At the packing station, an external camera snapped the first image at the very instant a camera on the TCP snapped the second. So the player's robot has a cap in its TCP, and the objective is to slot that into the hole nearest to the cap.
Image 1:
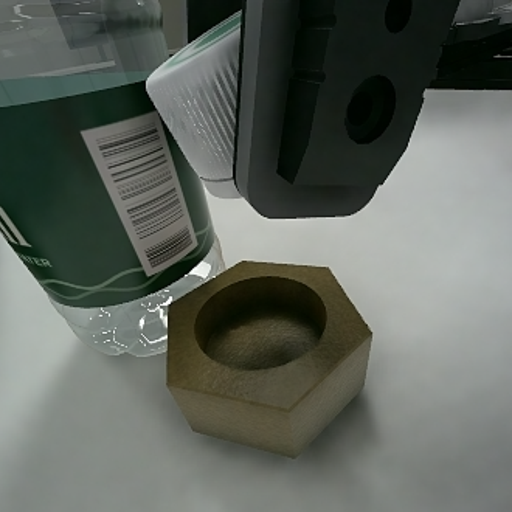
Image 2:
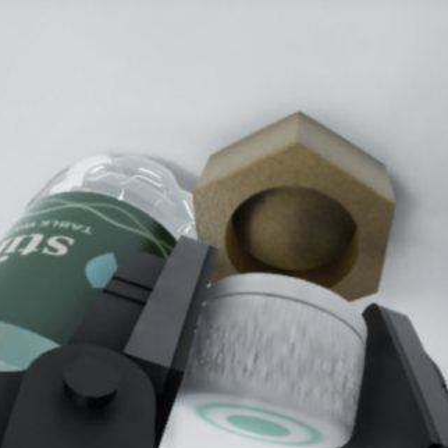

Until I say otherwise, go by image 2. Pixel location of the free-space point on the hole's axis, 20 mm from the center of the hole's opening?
(287, 298)
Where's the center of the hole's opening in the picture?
(291, 245)
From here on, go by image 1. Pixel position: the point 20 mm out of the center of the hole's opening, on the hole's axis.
(247, 250)
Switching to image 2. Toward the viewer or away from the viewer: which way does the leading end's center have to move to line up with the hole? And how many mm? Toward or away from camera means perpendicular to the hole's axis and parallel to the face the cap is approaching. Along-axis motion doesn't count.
Away, 10.3 mm
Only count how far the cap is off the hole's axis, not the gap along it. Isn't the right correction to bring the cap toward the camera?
No
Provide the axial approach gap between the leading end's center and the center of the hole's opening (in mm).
37.6 mm
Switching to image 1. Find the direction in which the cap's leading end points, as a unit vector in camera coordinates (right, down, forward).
[0.41, 0.60, 0.69]
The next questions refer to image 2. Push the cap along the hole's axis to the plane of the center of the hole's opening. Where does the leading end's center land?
(293, 211)
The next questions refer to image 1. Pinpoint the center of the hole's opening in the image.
(259, 316)
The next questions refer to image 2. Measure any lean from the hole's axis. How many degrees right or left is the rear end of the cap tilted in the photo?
7° left.
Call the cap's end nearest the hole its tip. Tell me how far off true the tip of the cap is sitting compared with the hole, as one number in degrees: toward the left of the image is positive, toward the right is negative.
-7°
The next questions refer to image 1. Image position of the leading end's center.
(273, 150)
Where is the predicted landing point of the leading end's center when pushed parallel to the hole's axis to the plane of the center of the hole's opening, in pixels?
(287, 296)
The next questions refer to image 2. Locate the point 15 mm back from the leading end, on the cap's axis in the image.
(264, 400)
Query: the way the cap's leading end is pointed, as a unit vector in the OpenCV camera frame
[0.22, -0.87, 0.43]
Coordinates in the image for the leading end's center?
(283, 321)
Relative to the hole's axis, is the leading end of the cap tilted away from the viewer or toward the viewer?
Toward
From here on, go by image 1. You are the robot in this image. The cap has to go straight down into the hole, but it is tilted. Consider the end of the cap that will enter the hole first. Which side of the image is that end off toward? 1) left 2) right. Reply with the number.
2
